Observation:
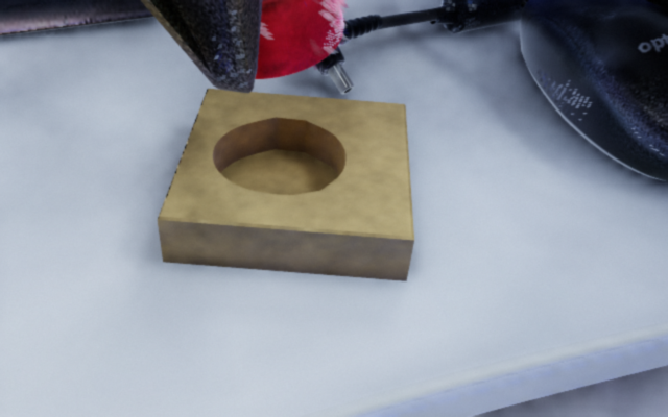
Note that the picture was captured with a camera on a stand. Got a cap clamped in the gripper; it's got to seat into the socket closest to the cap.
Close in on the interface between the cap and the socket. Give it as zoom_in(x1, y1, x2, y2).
zoom_in(140, 0, 500, 360)
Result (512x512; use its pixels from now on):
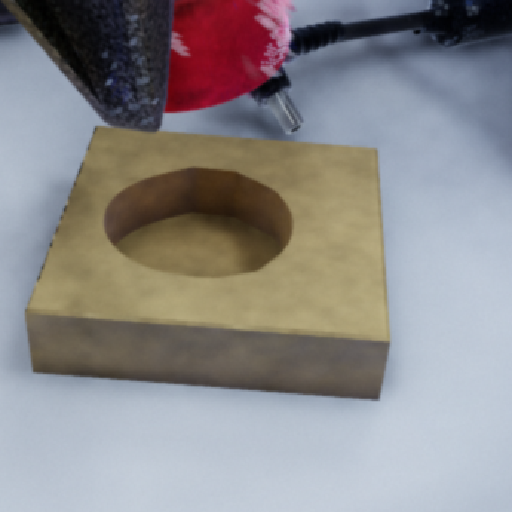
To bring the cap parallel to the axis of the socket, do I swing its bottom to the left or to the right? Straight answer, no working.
left
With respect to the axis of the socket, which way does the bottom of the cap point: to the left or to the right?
right
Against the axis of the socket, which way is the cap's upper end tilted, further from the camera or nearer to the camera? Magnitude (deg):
nearer, 4°
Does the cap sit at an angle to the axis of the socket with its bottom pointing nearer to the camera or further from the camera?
further
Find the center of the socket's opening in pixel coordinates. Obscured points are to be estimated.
[201, 219]
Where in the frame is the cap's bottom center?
[204, 63]
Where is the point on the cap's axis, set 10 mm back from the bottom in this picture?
[190, 8]
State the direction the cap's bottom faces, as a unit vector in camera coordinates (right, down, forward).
[0.16, 0.71, 0.69]
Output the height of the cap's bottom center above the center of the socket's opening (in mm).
31.6 mm
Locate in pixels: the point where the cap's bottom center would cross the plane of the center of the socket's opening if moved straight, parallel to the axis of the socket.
[201, 217]
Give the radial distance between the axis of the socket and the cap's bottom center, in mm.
0.6 mm
